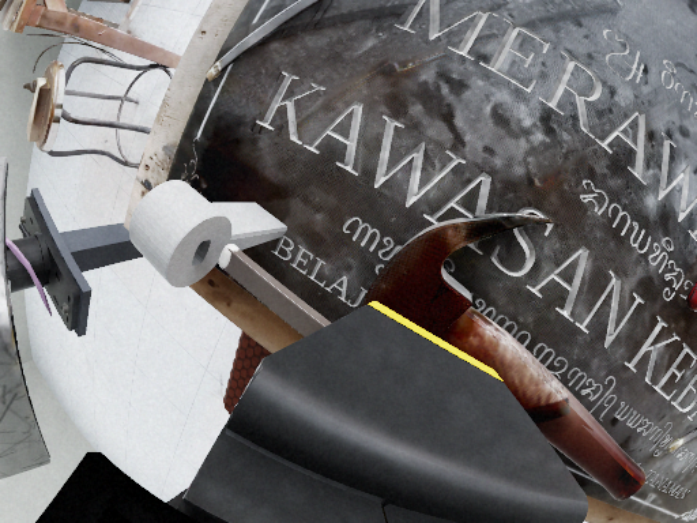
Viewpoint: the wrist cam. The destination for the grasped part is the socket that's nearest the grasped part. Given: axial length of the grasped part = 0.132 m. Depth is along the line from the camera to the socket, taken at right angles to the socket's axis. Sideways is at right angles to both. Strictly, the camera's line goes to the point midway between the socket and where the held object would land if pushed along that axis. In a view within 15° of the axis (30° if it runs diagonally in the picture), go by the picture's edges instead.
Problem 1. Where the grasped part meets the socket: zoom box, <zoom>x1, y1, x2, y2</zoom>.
<zoom>170, 210, 310, 350</zoom>
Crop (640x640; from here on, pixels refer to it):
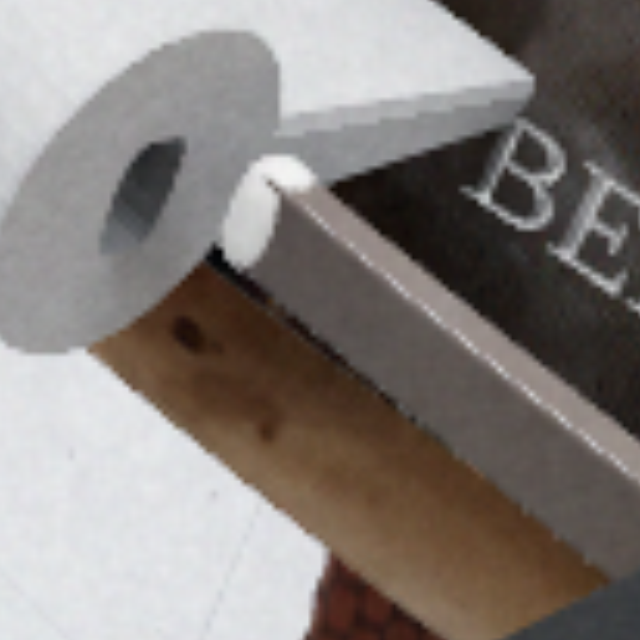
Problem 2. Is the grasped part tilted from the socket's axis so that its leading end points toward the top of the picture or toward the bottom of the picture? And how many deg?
0 degrees
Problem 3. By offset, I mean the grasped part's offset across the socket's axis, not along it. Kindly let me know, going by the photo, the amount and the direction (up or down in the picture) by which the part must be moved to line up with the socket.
Down, 5.5 mm
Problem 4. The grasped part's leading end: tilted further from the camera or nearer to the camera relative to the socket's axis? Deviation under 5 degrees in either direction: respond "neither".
neither
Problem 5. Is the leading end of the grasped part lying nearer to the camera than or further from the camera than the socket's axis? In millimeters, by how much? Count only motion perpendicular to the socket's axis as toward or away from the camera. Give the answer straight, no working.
2.5 mm nearer
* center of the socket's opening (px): [141, 198]
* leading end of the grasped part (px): [247, 198]
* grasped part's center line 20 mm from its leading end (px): [436, 358]
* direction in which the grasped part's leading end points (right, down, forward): [-0.80, -0.58, 0.16]
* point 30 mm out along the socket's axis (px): [412, 438]
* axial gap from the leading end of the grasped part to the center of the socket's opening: 8.5 mm
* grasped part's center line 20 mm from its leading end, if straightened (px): [438, 361]
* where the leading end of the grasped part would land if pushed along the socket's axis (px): [175, 134]
